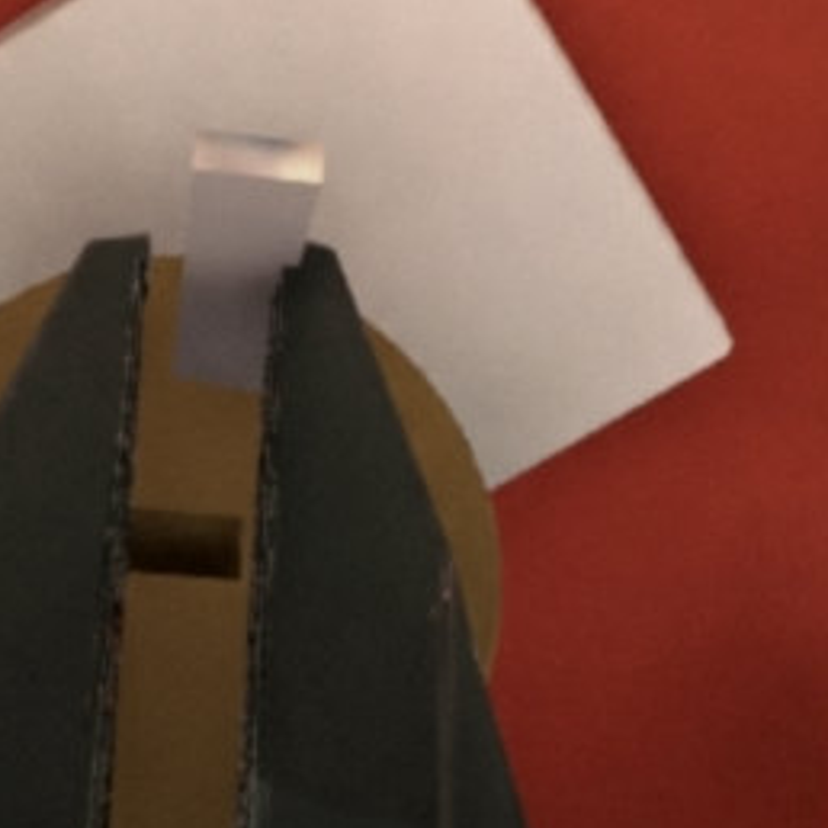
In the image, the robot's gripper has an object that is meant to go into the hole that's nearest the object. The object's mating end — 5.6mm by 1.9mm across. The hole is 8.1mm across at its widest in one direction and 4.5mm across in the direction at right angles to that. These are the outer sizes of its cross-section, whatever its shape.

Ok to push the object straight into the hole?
No. Swing the object's rear end 9° further from the camera, pivoting on its leading end. Move the object 4.1 mm further from the camera. Then push it straight in.
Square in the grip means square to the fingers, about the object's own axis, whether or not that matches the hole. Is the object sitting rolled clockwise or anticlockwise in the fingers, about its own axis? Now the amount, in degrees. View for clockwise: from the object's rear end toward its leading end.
Clockwise, 1°
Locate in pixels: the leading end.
(223, 373)
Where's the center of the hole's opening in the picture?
(182, 543)
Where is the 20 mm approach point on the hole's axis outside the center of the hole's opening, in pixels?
(214, 408)
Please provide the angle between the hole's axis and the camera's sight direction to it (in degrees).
24°
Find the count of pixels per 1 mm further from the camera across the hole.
14.5
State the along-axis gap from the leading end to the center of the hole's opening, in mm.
32.4 mm
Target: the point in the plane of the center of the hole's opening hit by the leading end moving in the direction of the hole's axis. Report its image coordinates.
(170, 602)
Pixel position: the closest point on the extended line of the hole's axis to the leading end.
(236, 309)
